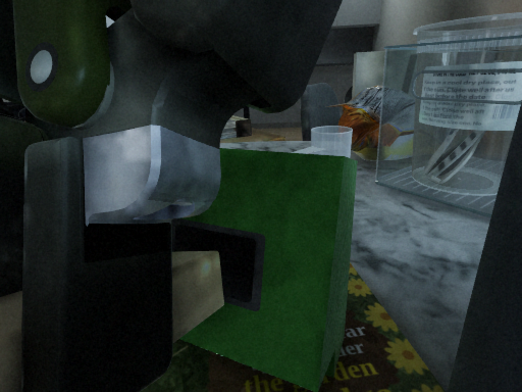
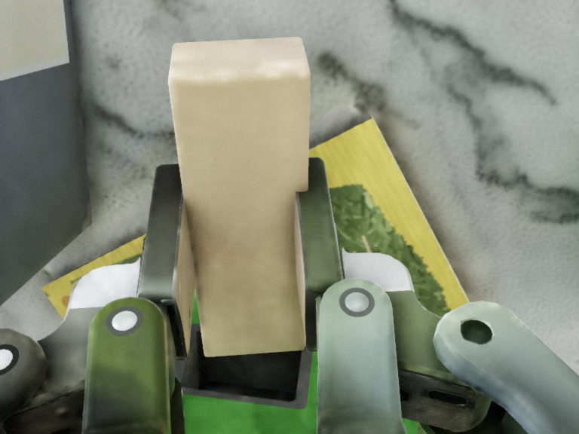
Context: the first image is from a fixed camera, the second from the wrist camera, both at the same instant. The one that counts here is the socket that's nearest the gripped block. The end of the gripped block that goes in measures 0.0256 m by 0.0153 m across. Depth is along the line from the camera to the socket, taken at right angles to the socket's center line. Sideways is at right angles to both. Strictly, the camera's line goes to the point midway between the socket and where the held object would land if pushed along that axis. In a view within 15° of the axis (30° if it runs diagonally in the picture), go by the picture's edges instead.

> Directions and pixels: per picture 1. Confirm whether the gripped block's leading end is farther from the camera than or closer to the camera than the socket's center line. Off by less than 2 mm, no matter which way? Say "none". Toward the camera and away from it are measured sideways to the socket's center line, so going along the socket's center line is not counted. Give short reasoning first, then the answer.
Picture 1: leading end at (184, 277), socket at (211, 261)
Picture 2: leading end at (253, 331), socket at (243, 363)
Let g be the gap along the axis, d the offset away from picture 1's camera, and s the offset downward in picture 1
s ≈ 1.0 mm
In picture 1 it looks 8.6 mm out along the axis: 0.6 g + 0.8 d - 0.01 s = 8.6
In picture 2 it looks 2.7 mm across the axis (right is positive): 0.94 d - 0.35 s = 2.7
Solving: g = 10.0 mm, d = 3.2 mm
Final answer: Farther

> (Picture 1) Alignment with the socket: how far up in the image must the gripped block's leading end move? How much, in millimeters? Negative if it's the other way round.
1.0

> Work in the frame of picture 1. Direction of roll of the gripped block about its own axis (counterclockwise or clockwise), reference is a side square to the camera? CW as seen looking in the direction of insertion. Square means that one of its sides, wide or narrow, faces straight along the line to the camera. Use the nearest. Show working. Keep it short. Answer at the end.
Across its leading end, its midline runs from (182, 251) to (186, 303)
Square to the camera, that would run from (174, 252) to (194, 302)
So it's rolled about 21° clockwise
Final answer: Clockwise

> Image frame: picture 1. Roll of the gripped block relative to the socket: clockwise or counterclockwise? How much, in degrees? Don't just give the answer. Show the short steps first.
Across its leading end, its midline runs from (182, 251) to (186, 303)
Matched to the socket, that would run from (186, 251) to (182, 302)
So it's rolled about 12° counterclockwise
Final answer: 12 degrees counterclockwise

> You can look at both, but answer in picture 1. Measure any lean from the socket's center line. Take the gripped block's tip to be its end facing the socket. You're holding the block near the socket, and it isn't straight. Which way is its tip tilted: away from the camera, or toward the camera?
away

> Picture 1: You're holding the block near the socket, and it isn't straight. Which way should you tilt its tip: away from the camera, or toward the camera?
toward
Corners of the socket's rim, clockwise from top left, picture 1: (175, 223), (256, 239), (251, 304), (172, 280)
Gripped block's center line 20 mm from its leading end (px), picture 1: (132, 301)
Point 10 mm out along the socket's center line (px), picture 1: (191, 270)
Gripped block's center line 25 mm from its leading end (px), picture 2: (247, 259)
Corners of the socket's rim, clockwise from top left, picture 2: (197, 329), (303, 342), (294, 402), (178, 386)
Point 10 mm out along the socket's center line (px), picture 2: (243, 338)
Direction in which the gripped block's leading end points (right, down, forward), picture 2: [0.03, 0.78, 0.63]
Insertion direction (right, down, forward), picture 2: [-0.04, 0.79, 0.61]
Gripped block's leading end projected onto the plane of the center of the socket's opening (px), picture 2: (253, 357)
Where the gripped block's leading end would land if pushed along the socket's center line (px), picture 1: (204, 268)
